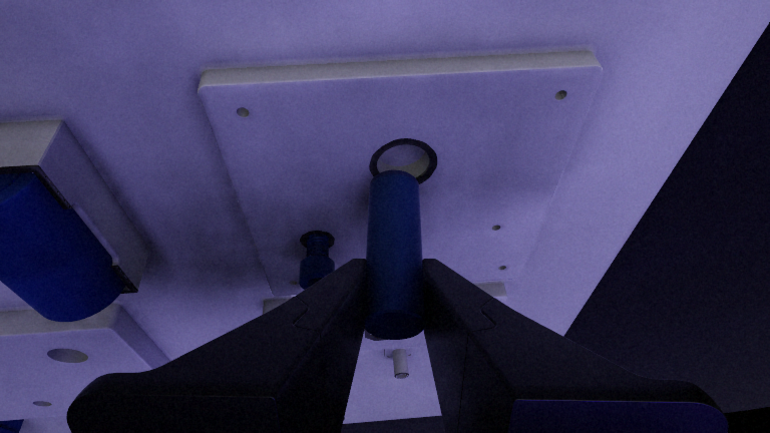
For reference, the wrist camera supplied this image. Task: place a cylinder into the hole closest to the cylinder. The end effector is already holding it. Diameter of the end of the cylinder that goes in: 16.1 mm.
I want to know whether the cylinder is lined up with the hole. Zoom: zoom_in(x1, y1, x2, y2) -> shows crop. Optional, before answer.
zoom_in(220, 120, 510, 410)
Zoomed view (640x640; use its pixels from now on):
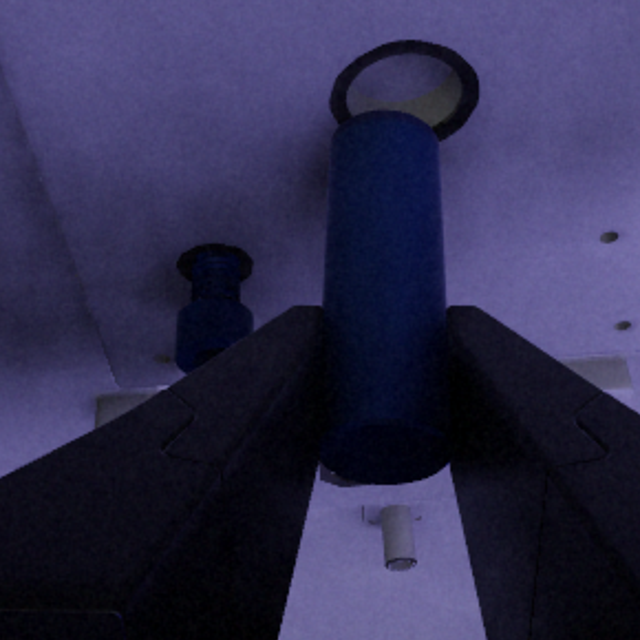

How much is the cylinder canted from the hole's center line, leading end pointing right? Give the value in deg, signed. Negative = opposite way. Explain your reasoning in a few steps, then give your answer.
Leading end at (384, 146)
30 mm back along its center line: (383, 316)
If it were straight, that would be at (406, 317)
The difference has a component of 21.9 px left
At about 7.78 px/mm, that's 21.9 / 7.78 = 2.8 mm
Its tail end leans asin(2.8 / 30) = 5° that way, so its leading end points right
=> +5

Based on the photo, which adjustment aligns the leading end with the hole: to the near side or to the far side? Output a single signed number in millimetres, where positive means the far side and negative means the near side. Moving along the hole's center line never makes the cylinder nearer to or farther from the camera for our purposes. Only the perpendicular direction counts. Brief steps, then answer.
Leading end at (384, 146), hole at (404, 98)
Gap along the axis ≈ 4.7 mm
Pushed straight in, it lands at (381, 123)
Its miss has a component of 22.3 px to the far side
Scale that way ≈ 4.78 px/mm
Offset = 22.3 / 4.78 = 4.7 mm
=> -4.7
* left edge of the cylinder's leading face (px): (330, 150)
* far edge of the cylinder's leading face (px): (389, 183)
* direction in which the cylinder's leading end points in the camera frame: [0.02, -0.76, 0.65]
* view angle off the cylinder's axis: 46°
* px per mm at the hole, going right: 6.9
